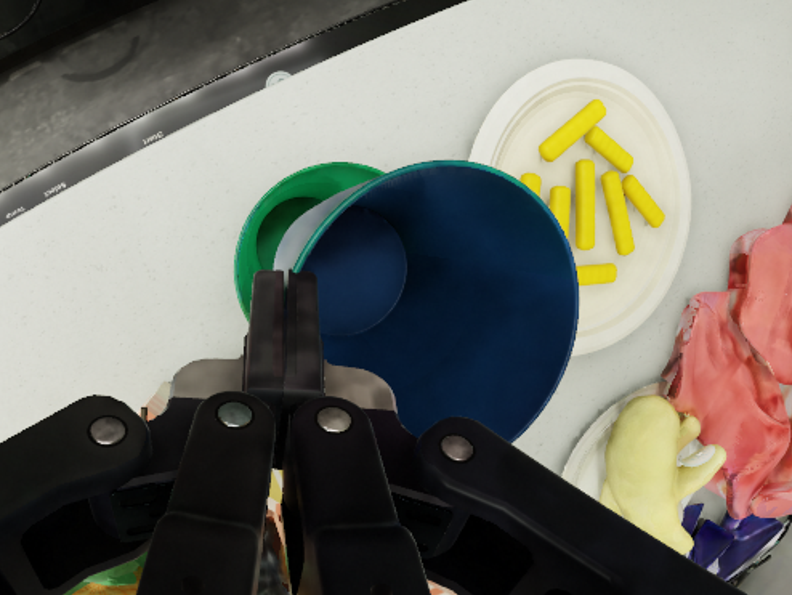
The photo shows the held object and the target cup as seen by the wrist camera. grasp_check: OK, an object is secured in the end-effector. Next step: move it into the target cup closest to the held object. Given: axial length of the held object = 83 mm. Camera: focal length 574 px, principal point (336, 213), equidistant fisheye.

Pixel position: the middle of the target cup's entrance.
(341, 269)
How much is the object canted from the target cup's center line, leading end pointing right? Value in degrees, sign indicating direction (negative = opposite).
-3
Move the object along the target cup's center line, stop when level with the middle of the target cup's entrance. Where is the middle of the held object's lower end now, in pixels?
(340, 269)
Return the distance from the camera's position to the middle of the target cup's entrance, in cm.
21.1 cm
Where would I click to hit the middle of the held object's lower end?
(342, 270)
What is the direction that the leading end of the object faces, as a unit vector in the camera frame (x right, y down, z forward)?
[-0.28, -0.08, 0.96]
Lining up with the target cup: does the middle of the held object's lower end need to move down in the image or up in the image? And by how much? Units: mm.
0.0 mm
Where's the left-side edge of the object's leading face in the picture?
(272, 273)
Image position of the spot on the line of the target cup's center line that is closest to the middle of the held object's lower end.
(343, 270)
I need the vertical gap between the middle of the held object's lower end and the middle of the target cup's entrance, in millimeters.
3.6
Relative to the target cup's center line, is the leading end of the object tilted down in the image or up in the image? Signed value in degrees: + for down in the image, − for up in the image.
-1
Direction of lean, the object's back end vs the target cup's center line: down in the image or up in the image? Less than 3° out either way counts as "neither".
neither
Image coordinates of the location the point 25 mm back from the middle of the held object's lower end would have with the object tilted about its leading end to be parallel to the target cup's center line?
(361, 283)
